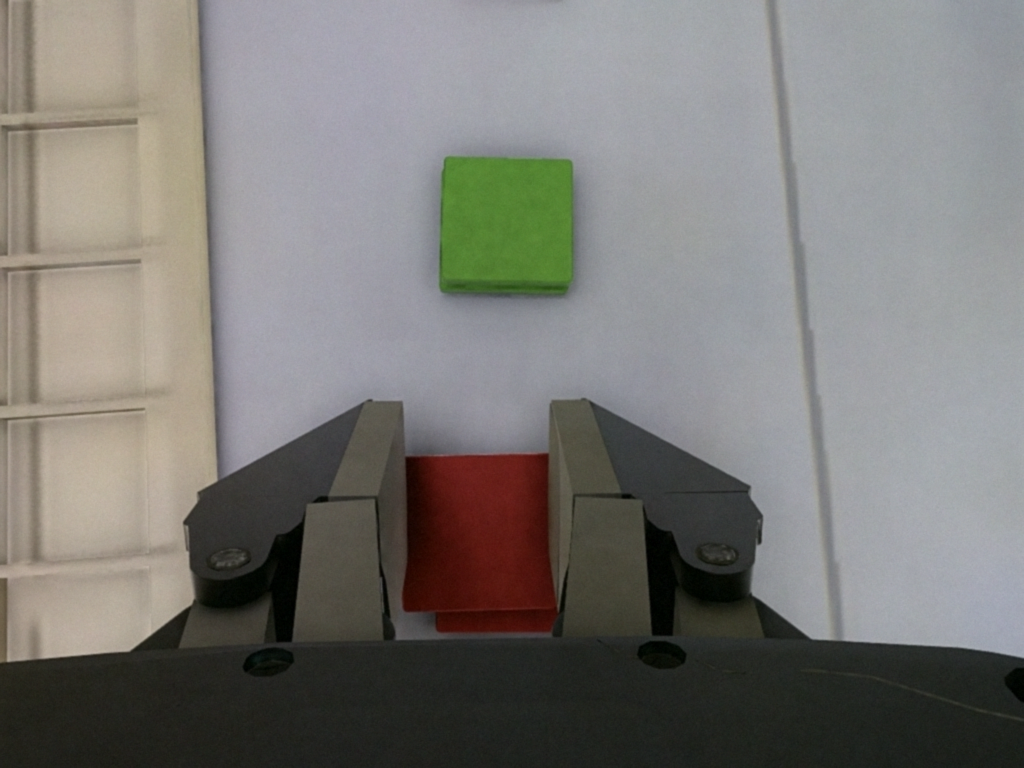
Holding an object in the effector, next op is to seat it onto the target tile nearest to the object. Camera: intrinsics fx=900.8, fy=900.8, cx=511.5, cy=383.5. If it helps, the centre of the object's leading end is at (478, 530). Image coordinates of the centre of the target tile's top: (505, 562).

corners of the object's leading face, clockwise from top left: (401, 456), (552, 452), (556, 605), (403, 609)
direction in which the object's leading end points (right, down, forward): [-0.03, 0.05, 1.00]
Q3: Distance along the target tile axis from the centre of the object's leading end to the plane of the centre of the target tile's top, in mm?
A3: Can't tell exactly from nearly end-on: roughly 14 to 33 mm. A side view would settle it.
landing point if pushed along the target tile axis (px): (478, 531)
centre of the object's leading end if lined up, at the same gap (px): (508, 564)
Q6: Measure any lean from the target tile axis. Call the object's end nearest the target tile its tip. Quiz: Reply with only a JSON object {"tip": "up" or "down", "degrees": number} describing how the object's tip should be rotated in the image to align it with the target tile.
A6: {"tip": "down", "degrees": 6.8}
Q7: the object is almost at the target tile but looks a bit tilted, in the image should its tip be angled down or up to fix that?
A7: its tip should be angled down.
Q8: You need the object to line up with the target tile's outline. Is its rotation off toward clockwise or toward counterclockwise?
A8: It's off toward counterclockwise.
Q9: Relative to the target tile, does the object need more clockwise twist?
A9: Yes.
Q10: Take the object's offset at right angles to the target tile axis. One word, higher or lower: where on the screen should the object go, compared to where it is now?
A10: lower
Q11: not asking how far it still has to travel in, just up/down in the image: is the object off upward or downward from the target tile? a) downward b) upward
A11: b
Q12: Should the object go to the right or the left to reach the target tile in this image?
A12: The right
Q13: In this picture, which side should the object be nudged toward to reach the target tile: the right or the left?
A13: It should be nudged toward the right.
